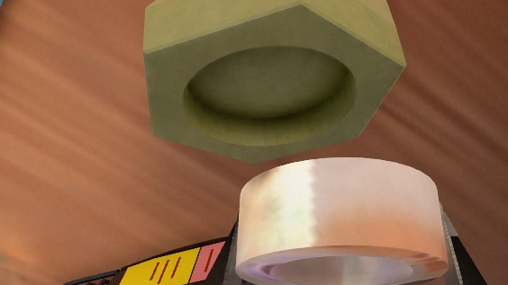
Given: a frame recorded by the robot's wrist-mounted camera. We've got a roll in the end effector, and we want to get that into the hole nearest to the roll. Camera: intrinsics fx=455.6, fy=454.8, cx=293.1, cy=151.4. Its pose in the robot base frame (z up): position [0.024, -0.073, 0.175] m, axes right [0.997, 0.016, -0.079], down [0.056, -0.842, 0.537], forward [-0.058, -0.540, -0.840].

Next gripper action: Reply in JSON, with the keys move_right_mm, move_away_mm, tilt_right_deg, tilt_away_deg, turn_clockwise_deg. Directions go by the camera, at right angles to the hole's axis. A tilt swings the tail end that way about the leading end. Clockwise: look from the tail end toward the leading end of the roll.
{"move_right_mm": -14.3, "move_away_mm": 0.3, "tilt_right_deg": 7, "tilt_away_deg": 0, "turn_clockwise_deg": 0}

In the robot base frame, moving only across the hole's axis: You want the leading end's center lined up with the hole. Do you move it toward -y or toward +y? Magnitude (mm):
2.3 mm -y

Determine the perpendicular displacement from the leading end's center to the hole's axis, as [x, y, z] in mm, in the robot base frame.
[-14.0, -2.3, 1.8]

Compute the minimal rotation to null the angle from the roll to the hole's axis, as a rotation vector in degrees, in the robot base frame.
[0, 6, 3]

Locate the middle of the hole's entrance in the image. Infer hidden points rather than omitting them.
[271, 104]

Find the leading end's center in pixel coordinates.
[337, 200]

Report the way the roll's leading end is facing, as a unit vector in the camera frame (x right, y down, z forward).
[0.01, -0.89, 0.46]

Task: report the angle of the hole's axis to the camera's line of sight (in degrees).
56

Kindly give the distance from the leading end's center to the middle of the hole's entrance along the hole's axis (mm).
32.3

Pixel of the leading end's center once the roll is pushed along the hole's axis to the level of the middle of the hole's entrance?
[319, 96]

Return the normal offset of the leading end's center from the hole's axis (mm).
14.3
